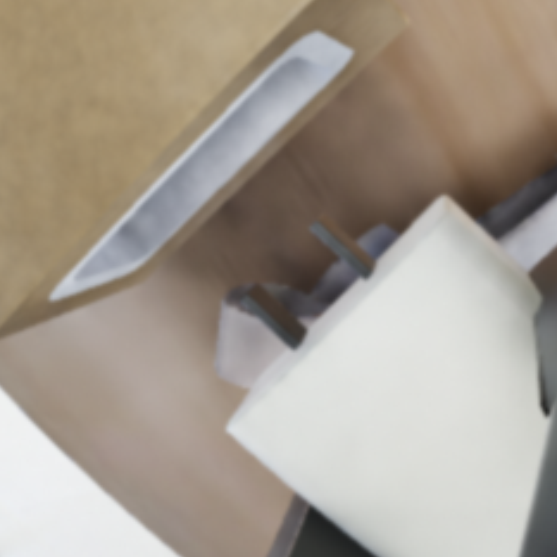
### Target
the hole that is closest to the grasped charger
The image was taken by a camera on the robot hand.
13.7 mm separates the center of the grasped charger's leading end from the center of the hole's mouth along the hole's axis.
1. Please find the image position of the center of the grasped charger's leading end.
(282, 256)

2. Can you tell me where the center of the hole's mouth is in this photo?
(204, 173)

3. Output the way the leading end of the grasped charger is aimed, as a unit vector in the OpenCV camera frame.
[-0.72, -0.69, 0.07]

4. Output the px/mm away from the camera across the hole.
1.9

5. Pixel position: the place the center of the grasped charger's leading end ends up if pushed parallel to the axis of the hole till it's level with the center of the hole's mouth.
(210, 172)

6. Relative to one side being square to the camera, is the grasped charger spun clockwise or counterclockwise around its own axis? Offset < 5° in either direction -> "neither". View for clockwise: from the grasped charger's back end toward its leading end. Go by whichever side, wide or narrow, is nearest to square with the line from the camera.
Counterclockwise

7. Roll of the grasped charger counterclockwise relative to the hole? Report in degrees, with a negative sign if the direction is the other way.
-2

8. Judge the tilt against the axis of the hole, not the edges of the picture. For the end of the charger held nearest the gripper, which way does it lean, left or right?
right

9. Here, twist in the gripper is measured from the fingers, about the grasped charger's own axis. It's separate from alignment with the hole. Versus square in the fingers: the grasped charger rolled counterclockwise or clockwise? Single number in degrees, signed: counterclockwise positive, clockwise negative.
-9

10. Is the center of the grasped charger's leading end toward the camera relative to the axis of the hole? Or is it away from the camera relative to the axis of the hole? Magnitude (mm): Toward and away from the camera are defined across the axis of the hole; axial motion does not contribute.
Away, 2 mm

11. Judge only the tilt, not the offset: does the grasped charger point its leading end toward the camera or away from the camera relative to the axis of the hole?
Toward
